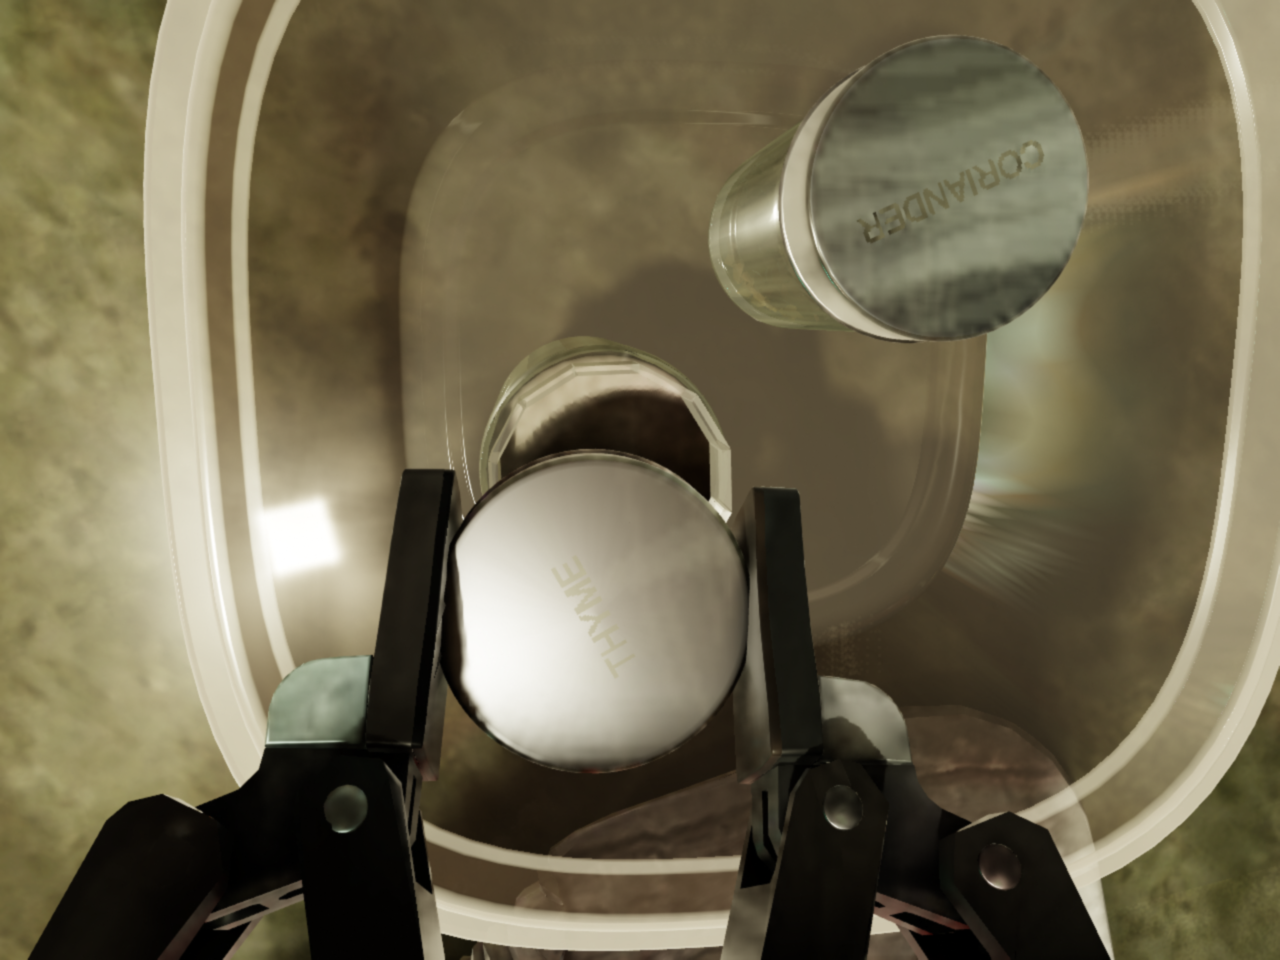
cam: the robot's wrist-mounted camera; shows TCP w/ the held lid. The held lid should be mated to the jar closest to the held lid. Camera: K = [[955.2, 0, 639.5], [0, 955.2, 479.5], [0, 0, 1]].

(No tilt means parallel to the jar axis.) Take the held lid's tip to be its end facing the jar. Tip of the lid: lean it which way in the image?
Left
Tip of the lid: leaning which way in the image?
Right
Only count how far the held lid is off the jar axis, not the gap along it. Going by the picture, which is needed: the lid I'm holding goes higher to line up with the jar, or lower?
higher
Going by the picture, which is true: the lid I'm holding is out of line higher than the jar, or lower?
lower
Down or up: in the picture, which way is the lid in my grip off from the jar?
down
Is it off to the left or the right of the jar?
left
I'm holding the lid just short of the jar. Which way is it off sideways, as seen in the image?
Left.
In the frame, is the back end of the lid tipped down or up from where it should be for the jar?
up
